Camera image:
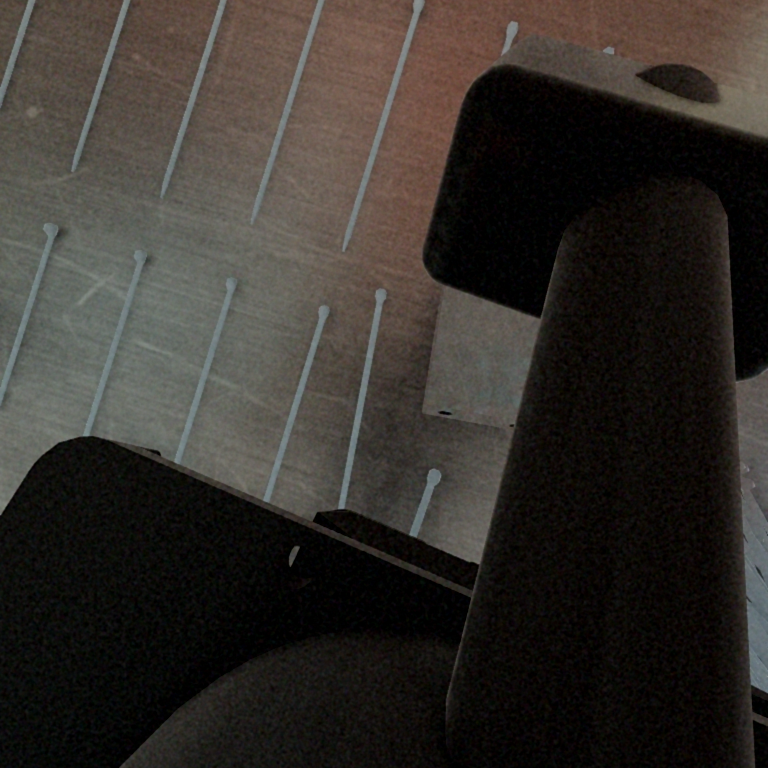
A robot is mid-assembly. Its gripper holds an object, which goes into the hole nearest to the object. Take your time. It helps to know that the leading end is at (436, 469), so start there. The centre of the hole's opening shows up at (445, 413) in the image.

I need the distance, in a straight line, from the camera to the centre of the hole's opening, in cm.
14.6 cm

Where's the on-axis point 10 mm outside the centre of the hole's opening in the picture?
(441, 440)

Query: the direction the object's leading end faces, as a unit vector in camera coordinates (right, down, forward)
[0.37, -0.87, 0.32]

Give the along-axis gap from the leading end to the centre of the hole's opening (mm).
19.9

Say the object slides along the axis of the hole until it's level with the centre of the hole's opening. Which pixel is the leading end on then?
(444, 416)

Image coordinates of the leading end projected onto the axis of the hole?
(437, 467)

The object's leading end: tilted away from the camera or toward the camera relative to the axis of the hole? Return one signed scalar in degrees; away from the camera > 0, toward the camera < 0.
4

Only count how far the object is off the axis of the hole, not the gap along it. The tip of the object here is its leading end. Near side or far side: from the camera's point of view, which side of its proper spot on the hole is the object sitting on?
Far side

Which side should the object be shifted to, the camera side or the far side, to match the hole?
The camera side, 5.9 mm.

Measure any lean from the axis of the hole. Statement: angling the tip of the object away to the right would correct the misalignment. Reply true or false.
false

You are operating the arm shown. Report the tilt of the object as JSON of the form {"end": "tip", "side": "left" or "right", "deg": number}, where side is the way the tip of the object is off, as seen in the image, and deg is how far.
{"end": "tip", "side": "right", "deg": 11}
